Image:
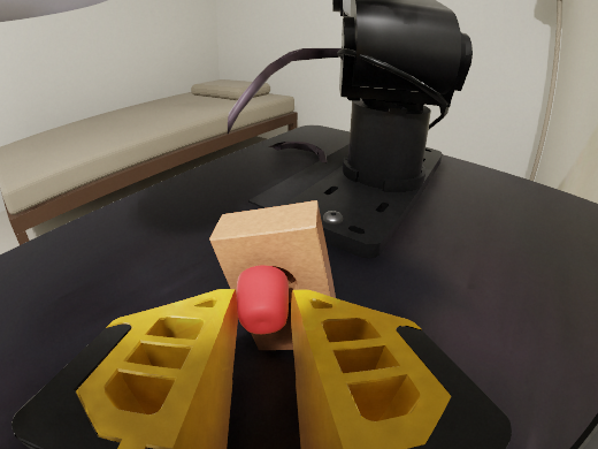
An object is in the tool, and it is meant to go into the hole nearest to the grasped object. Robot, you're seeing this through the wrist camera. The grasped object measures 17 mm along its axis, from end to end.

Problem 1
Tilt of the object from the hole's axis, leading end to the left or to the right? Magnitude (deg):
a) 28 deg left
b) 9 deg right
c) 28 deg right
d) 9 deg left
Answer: d
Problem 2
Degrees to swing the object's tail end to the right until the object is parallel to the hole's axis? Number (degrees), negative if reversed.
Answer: -9
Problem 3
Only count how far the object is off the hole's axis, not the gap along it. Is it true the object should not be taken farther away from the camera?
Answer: No
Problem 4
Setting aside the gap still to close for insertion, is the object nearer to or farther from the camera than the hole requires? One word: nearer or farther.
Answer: nearer
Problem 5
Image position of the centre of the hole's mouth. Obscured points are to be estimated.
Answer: (270, 287)
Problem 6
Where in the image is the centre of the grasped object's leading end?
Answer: (262, 281)
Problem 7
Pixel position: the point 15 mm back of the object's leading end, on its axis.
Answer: (262, 319)
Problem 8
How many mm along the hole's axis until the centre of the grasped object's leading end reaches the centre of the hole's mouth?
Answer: 2.1 mm
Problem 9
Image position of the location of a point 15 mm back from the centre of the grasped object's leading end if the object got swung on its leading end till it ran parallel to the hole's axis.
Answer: (254, 317)
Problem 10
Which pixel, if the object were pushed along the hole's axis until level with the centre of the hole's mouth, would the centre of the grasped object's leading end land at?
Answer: (264, 277)
